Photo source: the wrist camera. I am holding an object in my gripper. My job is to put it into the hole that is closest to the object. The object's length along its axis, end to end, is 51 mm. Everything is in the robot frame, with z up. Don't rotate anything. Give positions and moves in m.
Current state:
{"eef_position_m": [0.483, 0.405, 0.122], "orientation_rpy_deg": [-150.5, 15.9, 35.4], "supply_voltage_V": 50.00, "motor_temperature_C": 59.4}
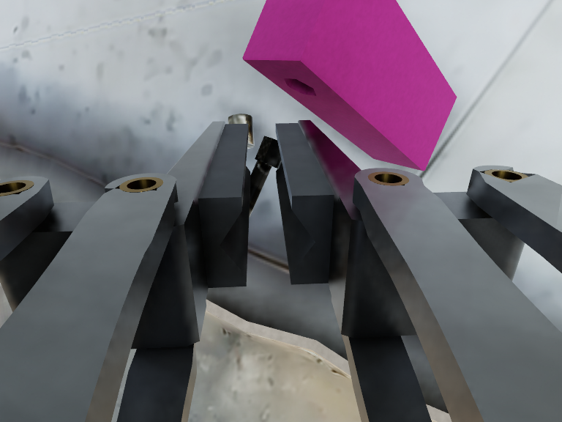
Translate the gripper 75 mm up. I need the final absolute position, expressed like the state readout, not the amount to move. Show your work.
Now at [0.483, 0.405, 0.122]
Move by [0.000, 0.000, 0.075]
x: 0.483 + 0.000 = 0.483
y: 0.405 + 0.000 = 0.405
z: 0.122 + 0.075 = 0.197
So: [0.483, 0.405, 0.197]
